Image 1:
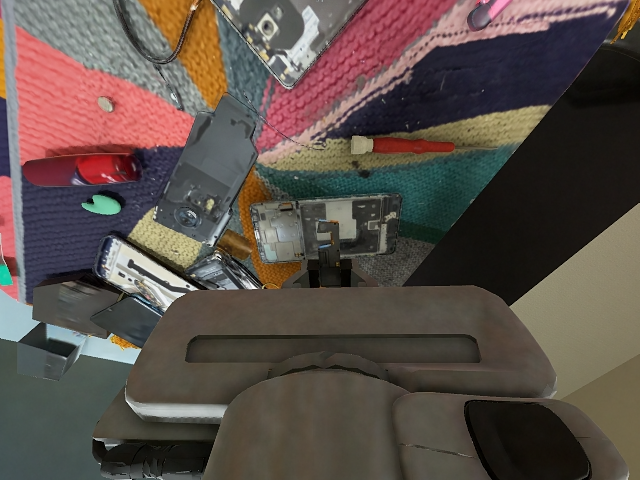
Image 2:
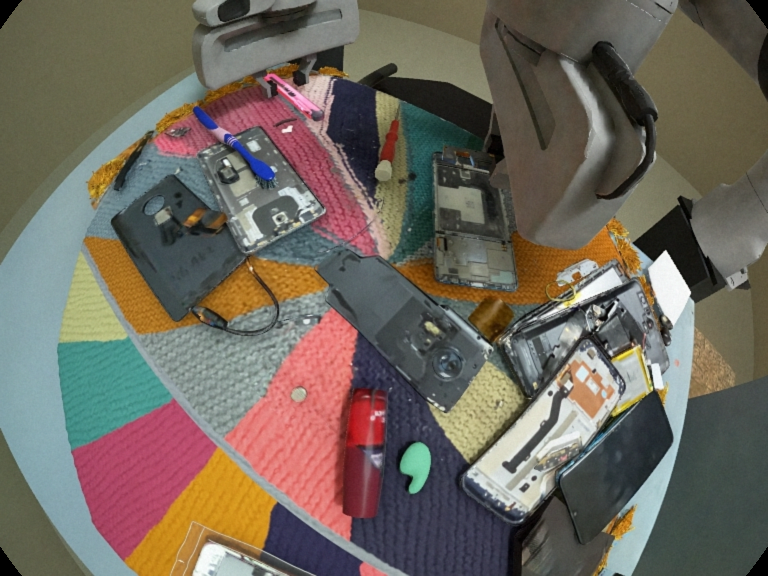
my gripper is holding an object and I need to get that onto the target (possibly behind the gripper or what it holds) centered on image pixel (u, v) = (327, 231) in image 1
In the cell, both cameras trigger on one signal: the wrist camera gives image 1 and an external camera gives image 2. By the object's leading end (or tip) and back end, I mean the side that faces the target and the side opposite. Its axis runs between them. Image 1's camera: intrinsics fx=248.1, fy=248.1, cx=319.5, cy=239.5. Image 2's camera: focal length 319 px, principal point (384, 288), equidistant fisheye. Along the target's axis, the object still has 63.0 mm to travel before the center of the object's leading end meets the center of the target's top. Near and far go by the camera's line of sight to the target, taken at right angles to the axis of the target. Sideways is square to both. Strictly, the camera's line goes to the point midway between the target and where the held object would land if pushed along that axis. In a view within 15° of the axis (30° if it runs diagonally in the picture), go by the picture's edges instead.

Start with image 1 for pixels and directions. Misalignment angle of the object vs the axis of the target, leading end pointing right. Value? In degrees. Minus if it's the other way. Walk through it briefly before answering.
Leading end at (329, 255)
10 mm back along its center line: (329, 262)
If it were straight, that would be at (330, 263)
The difference has a component of 0.7 px left
At about 1.27 px/mm, that's 0.7 / 1.27 = 0.6 mm
Its back end leans asin(0.6 / 10) = 3° that way, so its leading end points right
Answer: 3

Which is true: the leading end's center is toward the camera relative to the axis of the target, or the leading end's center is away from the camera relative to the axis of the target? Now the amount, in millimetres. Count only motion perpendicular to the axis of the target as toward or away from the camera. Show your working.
Image 1: leading end at (329, 255), target at (327, 231)
Image 2: leading end at (483, 161), target at (472, 211)
Let g be the gap along the axis, d the offset away from image 1's camera, and s the offset to the right in image 1
s ≈ -0.2 mm
In image 1 it looks 20.0 mm out along the axis: 0.5 g + 0.87 d = 20.0
In image 2 it looks -11.0 mm across the axis (right is positive): 0.87 d - 0.5 s = -11.0
Solving: g = 62.2 mm, d = -12.8 mm
Answer: toward, 12.8 mm
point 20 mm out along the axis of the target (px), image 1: (328, 241)
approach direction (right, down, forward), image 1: [-0.03, -0.52, 0.85]
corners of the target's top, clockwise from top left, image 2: (431, 149), (498, 163), (519, 292), (433, 281)
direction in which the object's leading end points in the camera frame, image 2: [-0.09, 0.35, 0.93]
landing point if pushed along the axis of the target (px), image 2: (459, 210)
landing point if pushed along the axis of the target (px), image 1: (325, 220)

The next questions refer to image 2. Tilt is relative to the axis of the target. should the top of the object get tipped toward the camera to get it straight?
no

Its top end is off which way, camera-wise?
Toward the camera.
